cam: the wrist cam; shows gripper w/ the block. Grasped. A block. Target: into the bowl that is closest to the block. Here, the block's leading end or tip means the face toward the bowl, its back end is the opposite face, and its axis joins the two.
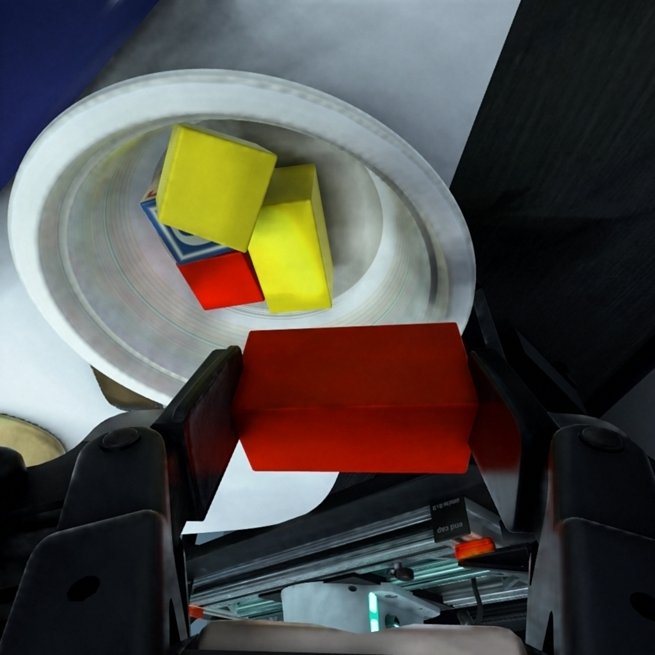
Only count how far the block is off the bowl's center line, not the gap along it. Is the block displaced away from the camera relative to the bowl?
No

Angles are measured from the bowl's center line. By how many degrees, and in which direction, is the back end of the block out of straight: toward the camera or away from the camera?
7°, toward the camera

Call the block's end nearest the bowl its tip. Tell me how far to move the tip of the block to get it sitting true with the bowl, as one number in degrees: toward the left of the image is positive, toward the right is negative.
2°

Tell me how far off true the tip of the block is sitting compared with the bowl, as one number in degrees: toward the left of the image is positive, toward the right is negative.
-2°

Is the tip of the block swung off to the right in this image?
Yes.

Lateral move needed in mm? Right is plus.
-34.8 mm

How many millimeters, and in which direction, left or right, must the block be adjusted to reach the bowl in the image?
34.8 mm, left
